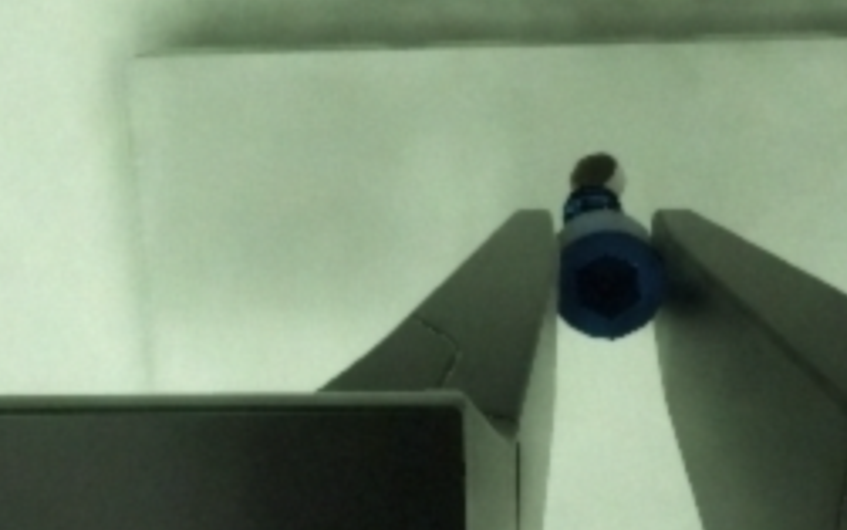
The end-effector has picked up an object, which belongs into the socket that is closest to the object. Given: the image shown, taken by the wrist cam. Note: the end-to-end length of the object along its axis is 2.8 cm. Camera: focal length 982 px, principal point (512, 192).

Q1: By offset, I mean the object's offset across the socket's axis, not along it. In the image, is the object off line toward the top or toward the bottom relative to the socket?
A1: Toward the top
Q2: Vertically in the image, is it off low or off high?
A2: High
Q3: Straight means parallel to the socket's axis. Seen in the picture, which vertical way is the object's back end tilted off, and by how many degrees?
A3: Down, 2°
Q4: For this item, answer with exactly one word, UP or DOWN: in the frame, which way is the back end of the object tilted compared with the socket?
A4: DOWN
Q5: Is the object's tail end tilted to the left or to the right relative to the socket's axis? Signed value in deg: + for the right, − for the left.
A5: -1
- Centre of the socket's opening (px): (598, 180)
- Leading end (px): (592, 211)
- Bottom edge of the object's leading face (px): (591, 240)
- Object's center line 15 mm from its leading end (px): (599, 247)
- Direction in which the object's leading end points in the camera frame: [0.02, -0.26, 0.96]
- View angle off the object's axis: 17°
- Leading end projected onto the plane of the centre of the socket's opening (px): (577, 167)
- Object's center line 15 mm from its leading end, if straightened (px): (602, 243)
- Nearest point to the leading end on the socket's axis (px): (616, 227)
